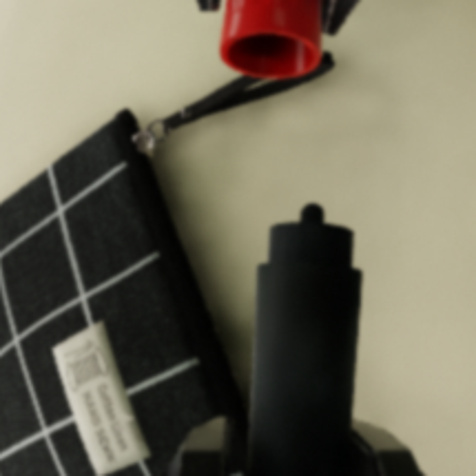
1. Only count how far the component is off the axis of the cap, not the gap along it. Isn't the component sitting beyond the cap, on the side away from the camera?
Yes
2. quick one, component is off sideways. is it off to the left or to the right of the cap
to the right
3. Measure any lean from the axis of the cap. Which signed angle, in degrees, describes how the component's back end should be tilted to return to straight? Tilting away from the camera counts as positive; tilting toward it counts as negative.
-2°
